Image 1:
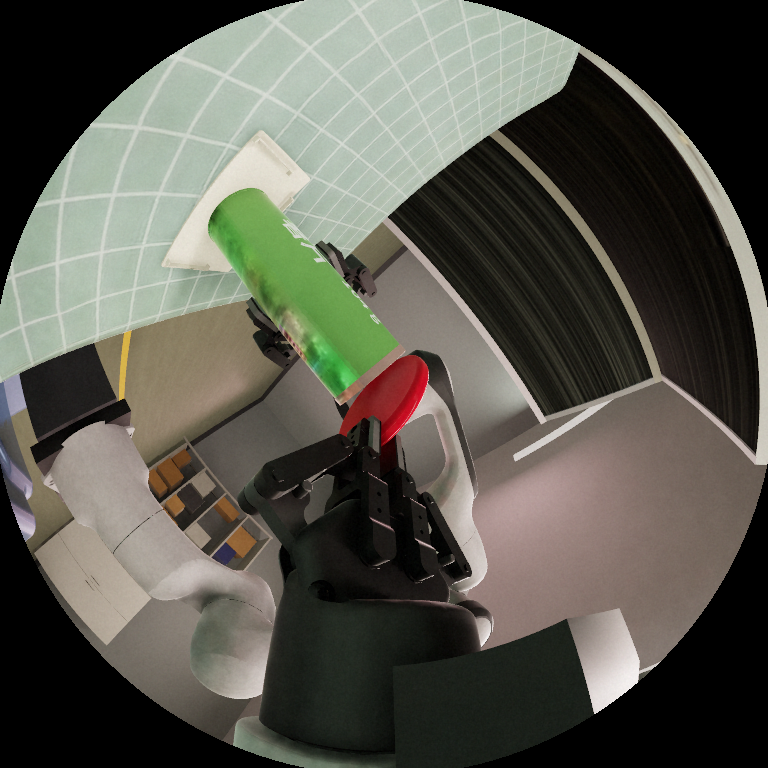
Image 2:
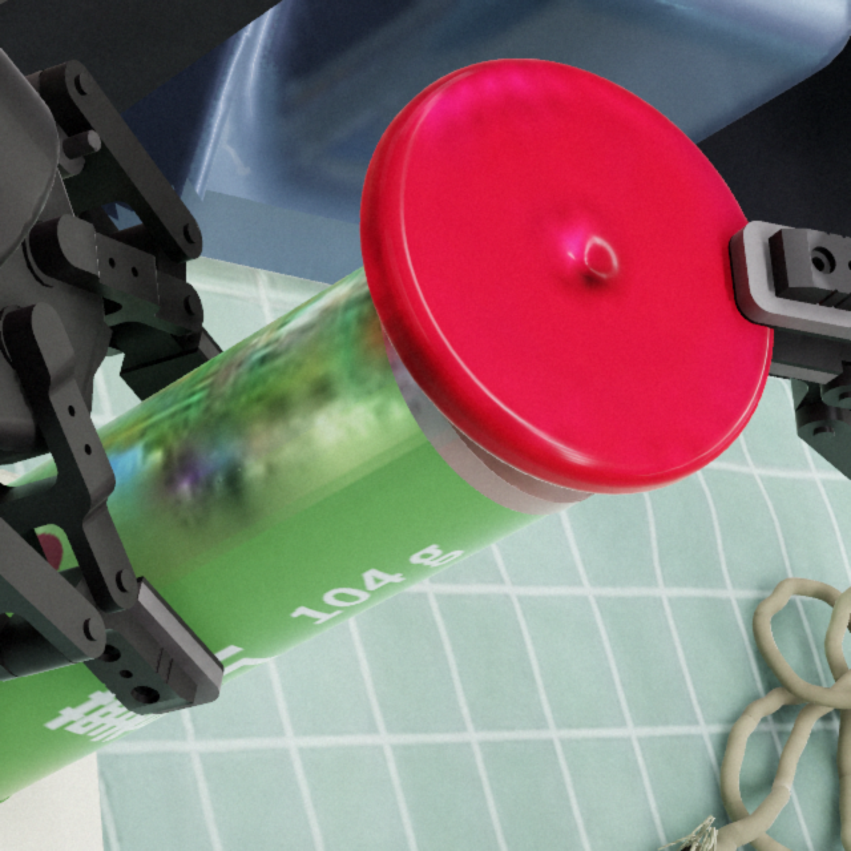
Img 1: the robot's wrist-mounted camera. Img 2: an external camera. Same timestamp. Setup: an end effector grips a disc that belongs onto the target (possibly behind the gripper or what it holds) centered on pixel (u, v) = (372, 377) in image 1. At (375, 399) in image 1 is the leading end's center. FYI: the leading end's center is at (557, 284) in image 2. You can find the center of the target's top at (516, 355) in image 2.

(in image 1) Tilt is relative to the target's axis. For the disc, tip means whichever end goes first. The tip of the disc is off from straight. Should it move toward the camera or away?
away
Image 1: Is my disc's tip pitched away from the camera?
No.
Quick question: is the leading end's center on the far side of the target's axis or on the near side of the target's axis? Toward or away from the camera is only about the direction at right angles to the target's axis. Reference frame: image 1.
far side
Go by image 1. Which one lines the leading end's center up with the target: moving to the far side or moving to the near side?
near side
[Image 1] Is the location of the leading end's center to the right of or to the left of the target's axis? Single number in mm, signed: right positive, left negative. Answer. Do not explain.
-10
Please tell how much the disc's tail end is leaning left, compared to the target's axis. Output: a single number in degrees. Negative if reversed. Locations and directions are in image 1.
-9
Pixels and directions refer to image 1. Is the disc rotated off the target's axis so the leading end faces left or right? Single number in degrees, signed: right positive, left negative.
-9
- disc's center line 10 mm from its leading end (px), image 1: (383, 406)
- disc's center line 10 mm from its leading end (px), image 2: (583, 263)
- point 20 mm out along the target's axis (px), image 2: (585, 316)
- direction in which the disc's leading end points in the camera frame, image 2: [-0.49, 0.39, 0.78]
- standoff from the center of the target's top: 15 mm
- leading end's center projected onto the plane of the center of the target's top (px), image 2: (508, 312)
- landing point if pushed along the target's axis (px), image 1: (363, 385)
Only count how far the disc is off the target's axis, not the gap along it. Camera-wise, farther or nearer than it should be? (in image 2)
Farther
